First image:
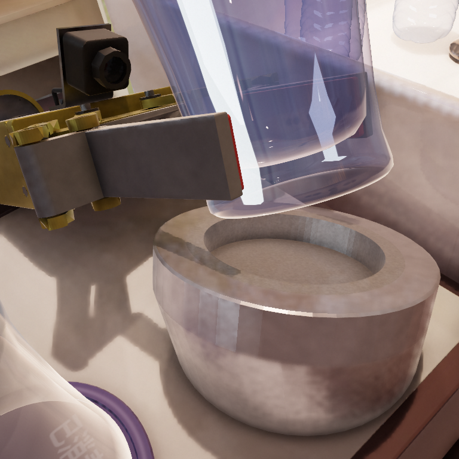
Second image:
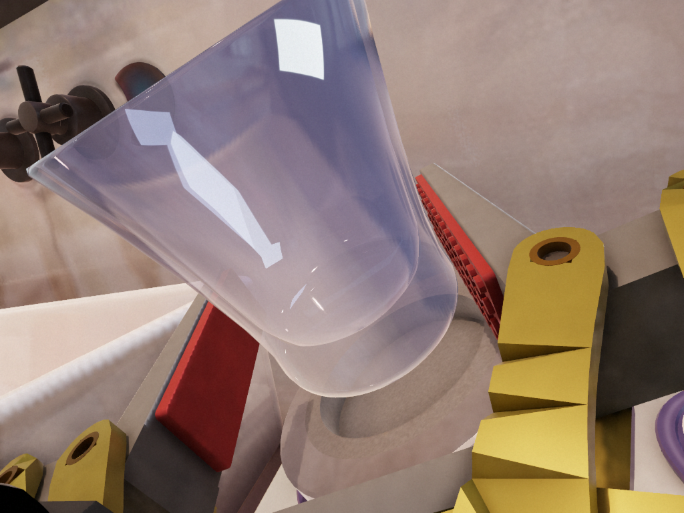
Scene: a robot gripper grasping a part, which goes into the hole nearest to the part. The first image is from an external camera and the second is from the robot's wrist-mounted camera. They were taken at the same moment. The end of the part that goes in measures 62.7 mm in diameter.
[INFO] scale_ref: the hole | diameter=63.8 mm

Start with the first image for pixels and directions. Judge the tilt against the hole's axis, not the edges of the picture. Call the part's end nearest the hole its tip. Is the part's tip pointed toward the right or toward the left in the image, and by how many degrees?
Toward the right, 21°

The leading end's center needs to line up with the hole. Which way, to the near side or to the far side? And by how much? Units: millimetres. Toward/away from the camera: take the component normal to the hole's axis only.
1 mm to the far side

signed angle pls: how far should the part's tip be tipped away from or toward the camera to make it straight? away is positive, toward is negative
+4°
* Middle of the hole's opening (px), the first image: [292, 242]
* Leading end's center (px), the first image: [299, 190]
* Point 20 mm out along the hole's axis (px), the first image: [299, 188]
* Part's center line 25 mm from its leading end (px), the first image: [281, 118]
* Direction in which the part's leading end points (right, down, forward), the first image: [0.28, 0.94, 0.21]
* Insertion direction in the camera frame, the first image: [-0.07, 0.93, 0.35]
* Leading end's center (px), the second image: [363, 310]
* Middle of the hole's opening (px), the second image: [395, 355]
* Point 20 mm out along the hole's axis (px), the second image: [361, 311]
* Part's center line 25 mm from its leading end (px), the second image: [327, 257]
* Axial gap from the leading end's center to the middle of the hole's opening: 20 mm
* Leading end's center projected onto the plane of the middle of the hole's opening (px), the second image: [397, 354]
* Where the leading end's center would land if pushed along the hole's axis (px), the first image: [292, 243]
